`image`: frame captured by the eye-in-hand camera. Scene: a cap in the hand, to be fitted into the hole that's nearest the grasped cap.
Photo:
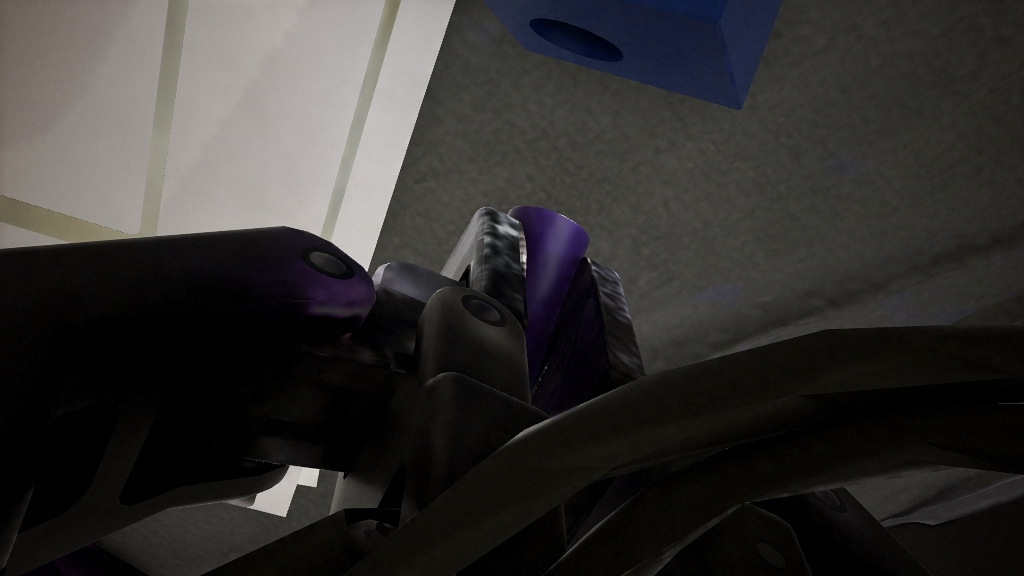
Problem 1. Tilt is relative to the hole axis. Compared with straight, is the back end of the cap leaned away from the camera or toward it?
Toward the camera

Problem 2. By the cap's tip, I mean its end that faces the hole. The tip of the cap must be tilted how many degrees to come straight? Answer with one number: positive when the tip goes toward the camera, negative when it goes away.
+18°

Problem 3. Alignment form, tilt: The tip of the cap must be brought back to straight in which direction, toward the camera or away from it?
The tip must be brought back 18° toward the camera.

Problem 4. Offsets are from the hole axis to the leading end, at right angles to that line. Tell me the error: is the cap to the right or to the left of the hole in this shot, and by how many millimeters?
To the right, 7 millimeters

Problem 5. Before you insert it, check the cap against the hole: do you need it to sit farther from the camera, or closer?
Farther

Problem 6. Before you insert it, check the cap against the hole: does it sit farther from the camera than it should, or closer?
Closer

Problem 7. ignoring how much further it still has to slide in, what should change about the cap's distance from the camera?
make it farther
